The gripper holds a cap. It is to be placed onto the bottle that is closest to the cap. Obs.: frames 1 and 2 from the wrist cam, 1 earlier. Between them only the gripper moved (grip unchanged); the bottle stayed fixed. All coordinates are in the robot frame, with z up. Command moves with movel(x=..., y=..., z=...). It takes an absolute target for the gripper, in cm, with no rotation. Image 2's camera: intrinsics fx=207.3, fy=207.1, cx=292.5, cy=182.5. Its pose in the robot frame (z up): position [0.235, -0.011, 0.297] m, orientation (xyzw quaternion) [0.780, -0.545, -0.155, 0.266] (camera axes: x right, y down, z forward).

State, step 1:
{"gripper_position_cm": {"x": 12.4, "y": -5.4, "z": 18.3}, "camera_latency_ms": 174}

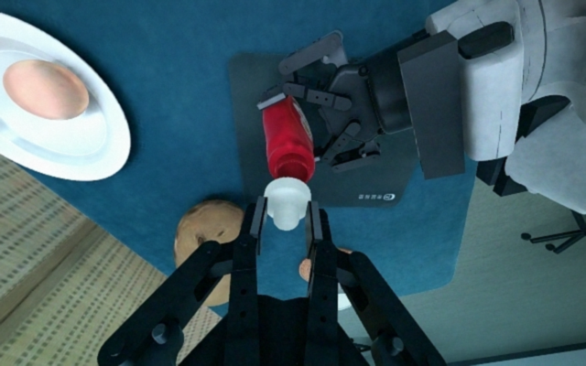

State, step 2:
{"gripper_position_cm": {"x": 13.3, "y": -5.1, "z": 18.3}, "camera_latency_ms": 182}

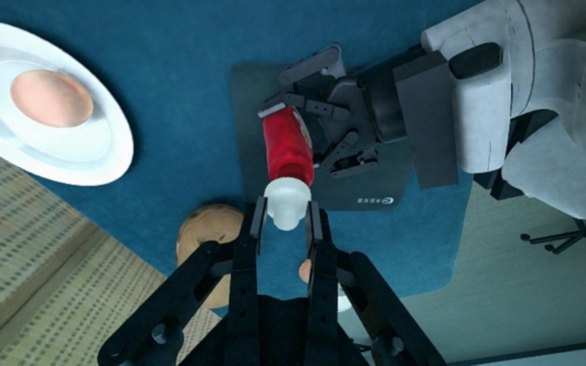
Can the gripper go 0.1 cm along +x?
movel(x=13.4, y=-5.1, z=18.3)
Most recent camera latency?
182 ms
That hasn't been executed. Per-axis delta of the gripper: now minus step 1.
{"x": 0.9, "y": 0.3, "z": 0.0}
